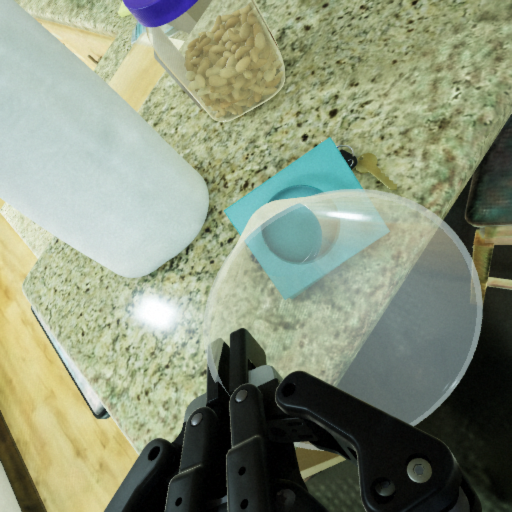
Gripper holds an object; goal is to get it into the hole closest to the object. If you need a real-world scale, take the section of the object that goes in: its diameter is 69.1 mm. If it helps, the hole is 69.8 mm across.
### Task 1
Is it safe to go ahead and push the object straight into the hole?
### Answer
Not yet. Tilt the object's back end 4.4 deg to the left and 5.8 deg toward the top of the picture, pivoting on its leading end. Move the object 15.8 mm to the right and 10.9 mm toward the top of the picture. Then guide it straight in.
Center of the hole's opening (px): (300, 225)
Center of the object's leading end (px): (282, 238)
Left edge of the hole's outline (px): (260, 225)
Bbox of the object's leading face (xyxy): [246, 202, 318, 272]
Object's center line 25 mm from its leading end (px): (286, 244)
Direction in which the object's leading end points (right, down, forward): [-0.06, -0.24, 0.97]
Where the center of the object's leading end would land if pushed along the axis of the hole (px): (282, 237)
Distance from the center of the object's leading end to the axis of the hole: 19.2 mm
